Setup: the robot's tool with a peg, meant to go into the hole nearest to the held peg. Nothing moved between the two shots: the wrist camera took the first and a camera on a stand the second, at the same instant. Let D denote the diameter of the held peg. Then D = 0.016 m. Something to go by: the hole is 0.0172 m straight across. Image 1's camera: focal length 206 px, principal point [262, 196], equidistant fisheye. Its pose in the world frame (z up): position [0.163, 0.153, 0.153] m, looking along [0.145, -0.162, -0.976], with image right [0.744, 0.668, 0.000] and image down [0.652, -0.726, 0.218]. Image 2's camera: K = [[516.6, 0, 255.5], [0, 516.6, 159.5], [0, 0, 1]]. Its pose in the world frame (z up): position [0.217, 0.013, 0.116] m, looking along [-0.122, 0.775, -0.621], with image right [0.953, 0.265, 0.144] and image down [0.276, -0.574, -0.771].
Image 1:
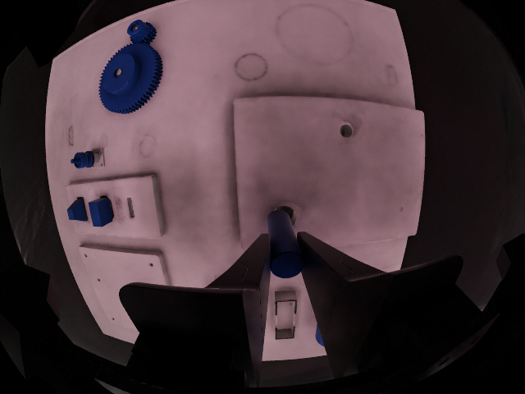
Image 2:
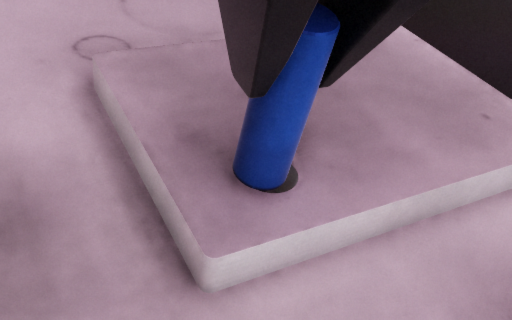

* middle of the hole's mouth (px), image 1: [283, 218]
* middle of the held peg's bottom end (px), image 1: [278, 220]
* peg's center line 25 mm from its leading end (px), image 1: [281, 239]
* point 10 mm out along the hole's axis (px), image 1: [285, 223]
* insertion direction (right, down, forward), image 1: [0.00, -0.22, 0.98]
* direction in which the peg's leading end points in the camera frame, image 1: [-0.02, -0.32, 0.95]
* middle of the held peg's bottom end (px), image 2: [259, 171]
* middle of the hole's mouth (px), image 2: [269, 172]
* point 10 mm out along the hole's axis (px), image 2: [274, 145]
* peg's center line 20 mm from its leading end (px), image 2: [275, 118]
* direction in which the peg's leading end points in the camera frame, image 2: [-0.20, 0.71, 0.68]
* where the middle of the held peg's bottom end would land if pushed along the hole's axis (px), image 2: [258, 176]
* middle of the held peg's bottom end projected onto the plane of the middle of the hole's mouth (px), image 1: [277, 219]
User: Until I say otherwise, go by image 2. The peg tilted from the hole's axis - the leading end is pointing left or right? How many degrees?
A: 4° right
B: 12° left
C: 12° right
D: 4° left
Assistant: D
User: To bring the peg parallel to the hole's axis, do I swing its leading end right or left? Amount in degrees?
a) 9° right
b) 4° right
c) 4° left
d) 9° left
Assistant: b
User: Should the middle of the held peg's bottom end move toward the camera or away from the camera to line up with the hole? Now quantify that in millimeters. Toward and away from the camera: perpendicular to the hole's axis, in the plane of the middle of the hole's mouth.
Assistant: 2.8 mm away
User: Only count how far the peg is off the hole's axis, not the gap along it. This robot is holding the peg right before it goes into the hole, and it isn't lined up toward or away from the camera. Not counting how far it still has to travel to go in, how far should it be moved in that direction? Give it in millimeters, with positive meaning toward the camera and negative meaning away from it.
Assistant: -2.8 mm
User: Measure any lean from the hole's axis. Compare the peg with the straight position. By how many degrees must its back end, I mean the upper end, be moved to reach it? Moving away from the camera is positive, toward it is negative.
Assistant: +4°
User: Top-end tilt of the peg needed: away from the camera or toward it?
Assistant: The top end needs tilting 4° away from the camera.
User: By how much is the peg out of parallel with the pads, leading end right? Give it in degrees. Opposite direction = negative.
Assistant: 0
